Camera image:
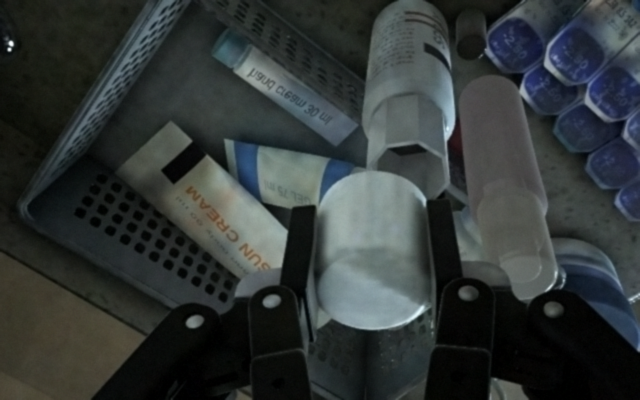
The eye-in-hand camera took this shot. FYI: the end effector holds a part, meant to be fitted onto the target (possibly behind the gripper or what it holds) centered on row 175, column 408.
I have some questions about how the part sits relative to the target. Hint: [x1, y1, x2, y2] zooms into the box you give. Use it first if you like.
[230, 80, 510, 360]
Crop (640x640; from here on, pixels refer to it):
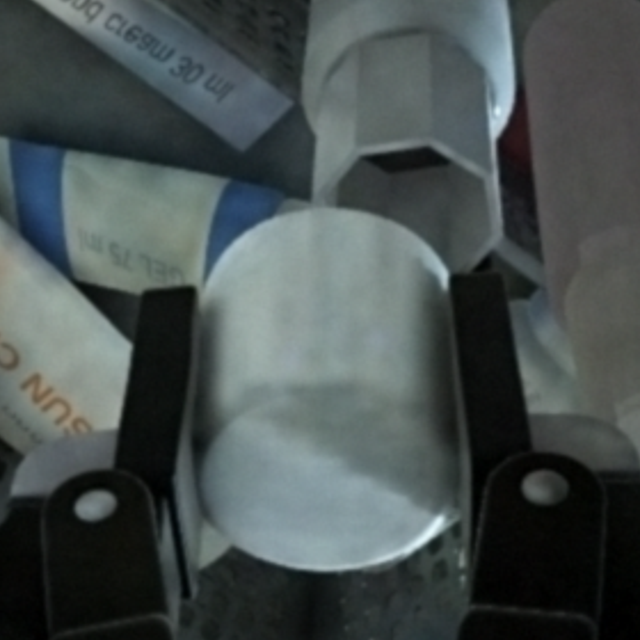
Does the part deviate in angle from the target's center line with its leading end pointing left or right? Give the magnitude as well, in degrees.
left, 1°
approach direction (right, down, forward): [0.10, -0.59, 0.80]
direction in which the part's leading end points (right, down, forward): [0.08, -0.60, 0.79]
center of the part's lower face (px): (329, 304)
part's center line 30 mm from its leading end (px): (325, 458)
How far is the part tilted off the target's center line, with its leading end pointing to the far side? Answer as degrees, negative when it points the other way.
-1
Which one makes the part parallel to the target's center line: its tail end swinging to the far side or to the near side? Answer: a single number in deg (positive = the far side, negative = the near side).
-1
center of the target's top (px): (407, 218)
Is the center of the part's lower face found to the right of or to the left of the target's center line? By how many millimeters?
left, 10.7 mm
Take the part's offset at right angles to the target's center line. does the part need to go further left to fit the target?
no
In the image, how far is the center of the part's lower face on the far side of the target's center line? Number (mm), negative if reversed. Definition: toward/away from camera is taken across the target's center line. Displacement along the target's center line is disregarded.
-3.4
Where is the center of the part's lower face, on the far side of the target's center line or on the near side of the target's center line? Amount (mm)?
near side, 3.4 mm
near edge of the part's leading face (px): (330, 201)
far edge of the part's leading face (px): (328, 398)
